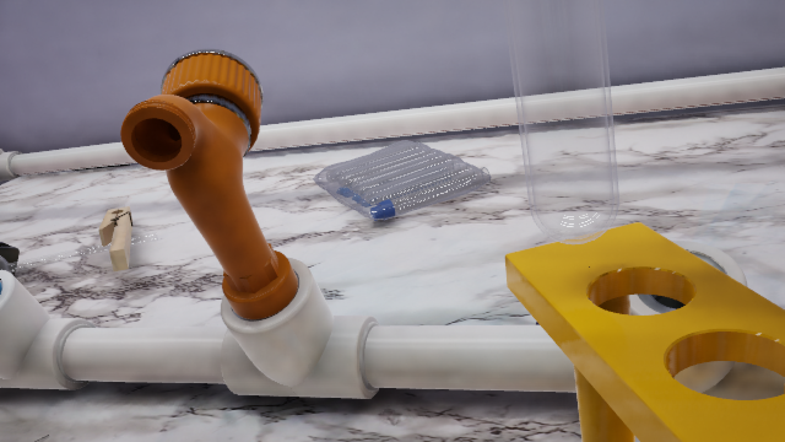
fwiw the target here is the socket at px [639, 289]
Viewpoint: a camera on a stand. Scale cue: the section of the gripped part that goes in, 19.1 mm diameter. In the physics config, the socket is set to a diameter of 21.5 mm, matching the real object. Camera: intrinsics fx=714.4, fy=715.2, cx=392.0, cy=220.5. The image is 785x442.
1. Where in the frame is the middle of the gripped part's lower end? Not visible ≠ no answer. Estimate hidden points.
[577, 240]
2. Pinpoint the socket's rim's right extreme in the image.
[694, 287]
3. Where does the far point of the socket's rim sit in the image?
[636, 267]
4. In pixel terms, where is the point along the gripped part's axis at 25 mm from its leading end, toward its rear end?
[566, 135]
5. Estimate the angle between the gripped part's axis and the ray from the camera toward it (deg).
65
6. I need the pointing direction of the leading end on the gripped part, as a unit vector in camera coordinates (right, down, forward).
[0.19, 0.92, 0.36]
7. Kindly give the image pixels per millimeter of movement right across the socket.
4.8
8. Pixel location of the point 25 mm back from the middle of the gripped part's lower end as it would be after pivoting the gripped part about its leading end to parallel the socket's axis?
[568, 134]
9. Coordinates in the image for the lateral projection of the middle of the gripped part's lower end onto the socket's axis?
[637, 250]
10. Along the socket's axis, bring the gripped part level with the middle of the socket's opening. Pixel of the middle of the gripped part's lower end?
[581, 277]
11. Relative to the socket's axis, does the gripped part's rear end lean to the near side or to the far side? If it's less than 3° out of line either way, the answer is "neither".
neither
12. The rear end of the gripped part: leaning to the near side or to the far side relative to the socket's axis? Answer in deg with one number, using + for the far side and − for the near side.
-1
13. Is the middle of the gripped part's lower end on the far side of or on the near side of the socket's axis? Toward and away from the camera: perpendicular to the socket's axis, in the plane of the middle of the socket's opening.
far side
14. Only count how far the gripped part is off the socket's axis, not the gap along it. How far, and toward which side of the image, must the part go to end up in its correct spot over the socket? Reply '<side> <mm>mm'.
right 12.5mm
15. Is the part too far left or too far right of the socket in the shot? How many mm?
Left, 12.5 mm
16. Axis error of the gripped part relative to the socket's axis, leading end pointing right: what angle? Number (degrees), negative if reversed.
1
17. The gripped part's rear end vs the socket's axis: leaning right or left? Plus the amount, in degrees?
1° left
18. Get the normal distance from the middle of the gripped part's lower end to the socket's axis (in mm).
14.4
